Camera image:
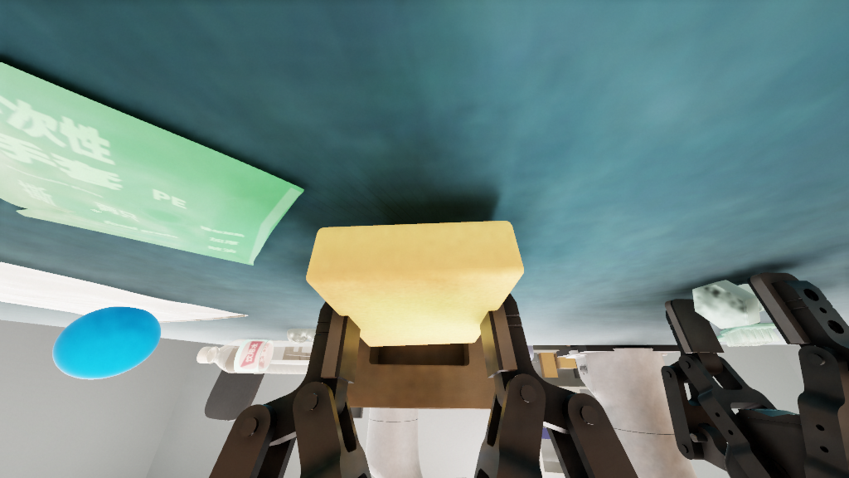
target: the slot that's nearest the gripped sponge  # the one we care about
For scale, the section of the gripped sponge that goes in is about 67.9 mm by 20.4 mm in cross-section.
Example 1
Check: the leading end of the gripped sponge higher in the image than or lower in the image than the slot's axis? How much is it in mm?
higher, 7.9 mm
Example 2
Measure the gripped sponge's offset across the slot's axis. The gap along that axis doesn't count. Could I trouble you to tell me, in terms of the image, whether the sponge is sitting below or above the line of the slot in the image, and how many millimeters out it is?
Above, 7.9 mm
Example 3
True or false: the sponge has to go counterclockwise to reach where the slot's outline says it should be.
False.
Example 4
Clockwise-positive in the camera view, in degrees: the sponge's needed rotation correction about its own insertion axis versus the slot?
3°
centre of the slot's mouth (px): (419, 346)
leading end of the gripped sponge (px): (421, 328)
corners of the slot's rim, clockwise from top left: (372, 328), (467, 329), (469, 365), (368, 364)
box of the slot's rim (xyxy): [368, 328, 469, 365]
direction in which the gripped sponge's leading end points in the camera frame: [0.03, 0.55, 0.83]
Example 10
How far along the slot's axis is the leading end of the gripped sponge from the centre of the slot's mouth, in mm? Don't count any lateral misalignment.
Hard to tell from nearly end-on: probably 20 to 41 mm. A side view would settle it.
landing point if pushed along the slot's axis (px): (423, 334)
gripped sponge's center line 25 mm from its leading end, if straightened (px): (419, 321)
